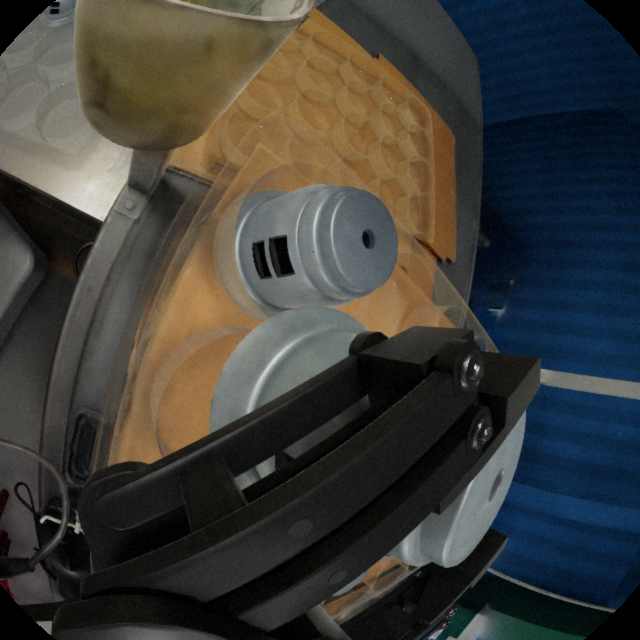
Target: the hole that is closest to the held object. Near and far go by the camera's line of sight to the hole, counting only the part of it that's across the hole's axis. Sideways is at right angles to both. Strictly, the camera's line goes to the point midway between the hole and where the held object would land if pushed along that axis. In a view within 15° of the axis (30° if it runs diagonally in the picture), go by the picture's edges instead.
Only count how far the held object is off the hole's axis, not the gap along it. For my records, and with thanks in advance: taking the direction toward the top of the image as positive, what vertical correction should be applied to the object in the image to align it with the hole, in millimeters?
-21.8 mm
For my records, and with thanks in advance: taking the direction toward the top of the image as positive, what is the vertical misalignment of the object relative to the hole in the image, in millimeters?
+21.8 mm
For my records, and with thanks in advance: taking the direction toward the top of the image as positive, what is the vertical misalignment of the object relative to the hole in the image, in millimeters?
+21.8 mm
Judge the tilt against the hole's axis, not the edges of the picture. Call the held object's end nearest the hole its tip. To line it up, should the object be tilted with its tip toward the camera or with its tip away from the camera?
Tilt it 5° with its tip toward the camera.
